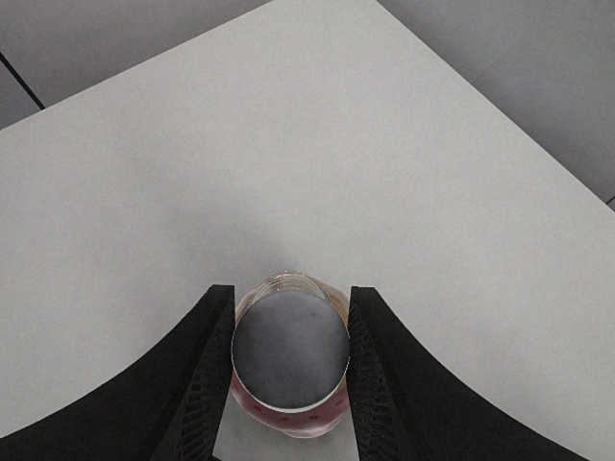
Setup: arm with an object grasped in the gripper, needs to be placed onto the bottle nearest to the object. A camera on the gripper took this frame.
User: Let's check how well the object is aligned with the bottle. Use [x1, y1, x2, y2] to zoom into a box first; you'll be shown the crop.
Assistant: [180, 181, 460, 461]
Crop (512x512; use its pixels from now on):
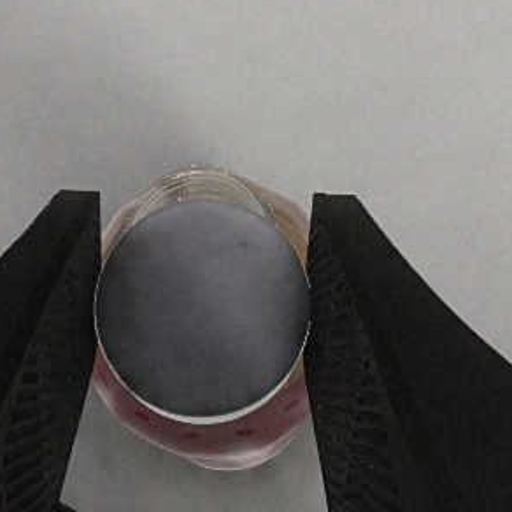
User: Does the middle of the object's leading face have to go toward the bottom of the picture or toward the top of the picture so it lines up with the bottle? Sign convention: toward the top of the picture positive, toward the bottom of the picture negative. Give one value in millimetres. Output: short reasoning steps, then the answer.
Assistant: Lower end at (204, 317), bottle at (198, 231)
Gap along the axis ≈ 9.4 mm
Pushed straight on, it lands at (207, 327)
Its miss has a component of 96.6 px toward the bottom of the picture
Scale that way ≈ 6.03 px/mm
Offset = 96.6 / 6.03 = 16.0 mm
=> 16.0
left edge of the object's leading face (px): (105, 316)
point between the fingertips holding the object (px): (206, 244)
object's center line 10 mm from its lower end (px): (203, 303)
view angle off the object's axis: 11°
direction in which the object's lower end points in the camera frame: [-0.01, 0.44, 0.90]
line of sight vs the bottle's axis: 16°
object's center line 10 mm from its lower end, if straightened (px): (201, 303)
